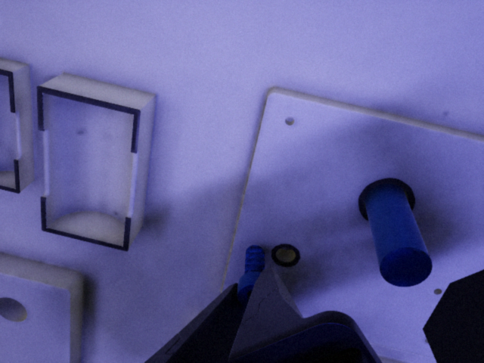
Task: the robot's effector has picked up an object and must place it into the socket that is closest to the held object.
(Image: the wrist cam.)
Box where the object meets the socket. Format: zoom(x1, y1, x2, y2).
zoom(200, 190, 320, 310)
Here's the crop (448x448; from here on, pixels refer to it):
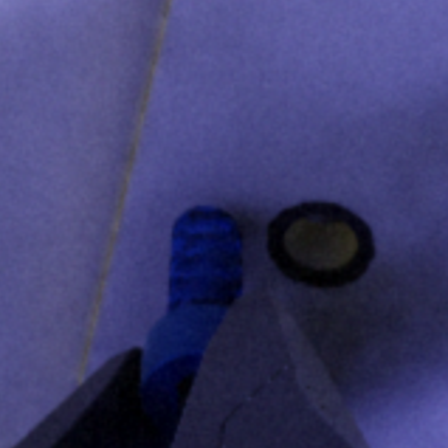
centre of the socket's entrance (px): [320, 244]
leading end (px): [206, 234]
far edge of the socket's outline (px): [316, 274]
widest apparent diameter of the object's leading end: 71 px
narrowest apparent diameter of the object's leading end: 57 px
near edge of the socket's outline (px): [324, 215]
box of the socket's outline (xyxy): [283, 214, 357, 274]
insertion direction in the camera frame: [0.13, -0.47, 0.87]
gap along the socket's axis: 3.7 mm
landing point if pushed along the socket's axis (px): [210, 215]

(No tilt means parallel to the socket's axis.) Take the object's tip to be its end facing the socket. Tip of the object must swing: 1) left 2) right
2

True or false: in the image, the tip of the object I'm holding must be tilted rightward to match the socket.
True

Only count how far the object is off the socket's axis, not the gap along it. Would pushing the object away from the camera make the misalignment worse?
No

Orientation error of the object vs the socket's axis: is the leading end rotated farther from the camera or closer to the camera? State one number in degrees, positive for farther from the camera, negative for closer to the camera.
1

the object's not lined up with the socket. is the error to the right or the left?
to the left

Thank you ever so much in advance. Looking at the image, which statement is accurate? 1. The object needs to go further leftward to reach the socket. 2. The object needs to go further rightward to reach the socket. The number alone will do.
2
